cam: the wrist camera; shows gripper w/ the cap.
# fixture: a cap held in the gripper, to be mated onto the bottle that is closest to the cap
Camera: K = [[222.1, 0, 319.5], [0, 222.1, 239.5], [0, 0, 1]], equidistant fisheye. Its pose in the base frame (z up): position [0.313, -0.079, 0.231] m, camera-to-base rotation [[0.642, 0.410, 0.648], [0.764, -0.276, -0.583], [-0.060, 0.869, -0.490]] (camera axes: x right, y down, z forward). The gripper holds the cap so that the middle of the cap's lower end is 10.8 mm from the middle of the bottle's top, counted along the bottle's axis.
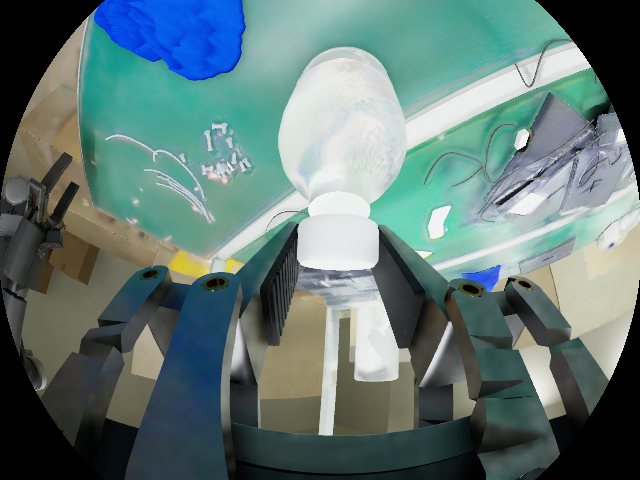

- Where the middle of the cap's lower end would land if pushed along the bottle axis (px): (338, 208)
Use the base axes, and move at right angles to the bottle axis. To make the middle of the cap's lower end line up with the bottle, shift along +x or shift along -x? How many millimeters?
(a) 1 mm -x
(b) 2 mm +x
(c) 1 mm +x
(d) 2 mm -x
b
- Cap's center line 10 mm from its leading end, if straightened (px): (337, 247)
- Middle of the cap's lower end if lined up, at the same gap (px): (338, 231)
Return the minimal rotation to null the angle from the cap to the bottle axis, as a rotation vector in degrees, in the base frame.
[-9, -12, 0]
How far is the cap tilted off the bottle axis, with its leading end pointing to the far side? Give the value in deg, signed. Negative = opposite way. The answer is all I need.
-15
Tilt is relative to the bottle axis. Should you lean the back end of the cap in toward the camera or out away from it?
toward
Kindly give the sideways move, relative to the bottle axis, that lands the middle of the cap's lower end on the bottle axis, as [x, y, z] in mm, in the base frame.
[2.3, -1.4, 0.0]
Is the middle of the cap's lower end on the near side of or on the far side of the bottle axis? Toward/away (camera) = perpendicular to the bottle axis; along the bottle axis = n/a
Near side
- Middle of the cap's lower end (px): (338, 227)
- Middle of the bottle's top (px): (339, 212)
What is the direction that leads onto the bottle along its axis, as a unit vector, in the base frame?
[0.00, 0.00, -1.00]
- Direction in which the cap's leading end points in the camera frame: [0.04, -0.97, 0.25]
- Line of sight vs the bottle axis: 53°
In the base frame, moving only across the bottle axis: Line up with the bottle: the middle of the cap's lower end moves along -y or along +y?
-y
